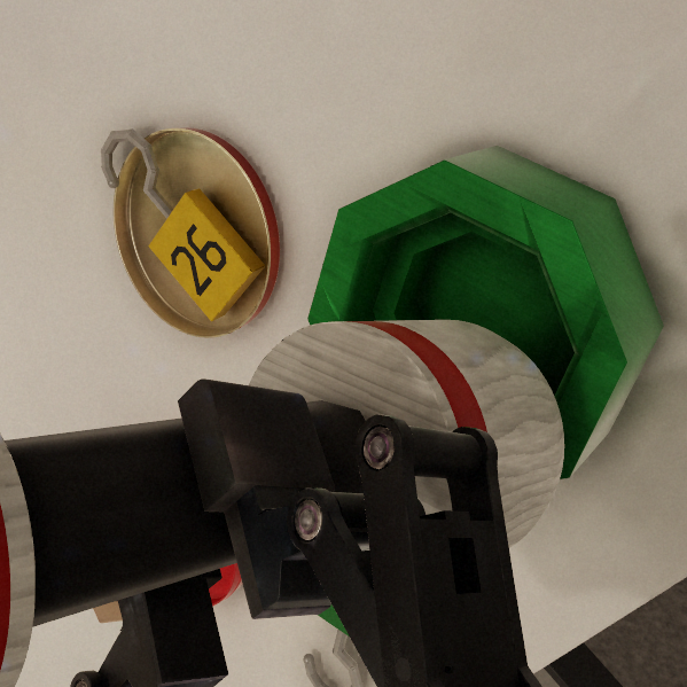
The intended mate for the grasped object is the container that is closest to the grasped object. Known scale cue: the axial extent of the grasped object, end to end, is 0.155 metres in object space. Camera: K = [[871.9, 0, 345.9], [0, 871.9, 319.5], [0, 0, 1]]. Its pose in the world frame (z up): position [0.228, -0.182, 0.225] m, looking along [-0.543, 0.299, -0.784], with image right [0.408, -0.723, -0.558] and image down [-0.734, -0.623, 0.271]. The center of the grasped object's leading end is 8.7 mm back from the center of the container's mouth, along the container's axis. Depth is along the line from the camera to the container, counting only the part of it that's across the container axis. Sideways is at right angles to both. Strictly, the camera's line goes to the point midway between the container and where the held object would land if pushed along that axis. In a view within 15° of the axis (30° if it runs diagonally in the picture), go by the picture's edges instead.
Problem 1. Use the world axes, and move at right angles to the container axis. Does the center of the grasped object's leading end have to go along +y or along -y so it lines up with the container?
+y
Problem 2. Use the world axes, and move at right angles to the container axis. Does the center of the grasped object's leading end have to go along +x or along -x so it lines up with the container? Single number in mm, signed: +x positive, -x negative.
12
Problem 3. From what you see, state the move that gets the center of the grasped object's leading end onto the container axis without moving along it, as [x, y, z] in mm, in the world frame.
[11.8, 17.3, 0.0]
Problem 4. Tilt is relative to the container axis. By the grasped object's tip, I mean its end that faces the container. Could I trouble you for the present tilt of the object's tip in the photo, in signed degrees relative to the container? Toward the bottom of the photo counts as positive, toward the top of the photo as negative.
+15°
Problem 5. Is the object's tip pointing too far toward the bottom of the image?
Yes
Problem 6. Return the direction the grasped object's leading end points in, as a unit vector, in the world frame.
[-0.16, -0.21, -0.96]
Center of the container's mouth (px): (448, 338)
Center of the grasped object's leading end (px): (464, 435)
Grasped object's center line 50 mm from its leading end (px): (319, 466)
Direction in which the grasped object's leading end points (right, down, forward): [0.63, -0.01, 0.78]
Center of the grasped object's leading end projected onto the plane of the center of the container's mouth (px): (481, 421)
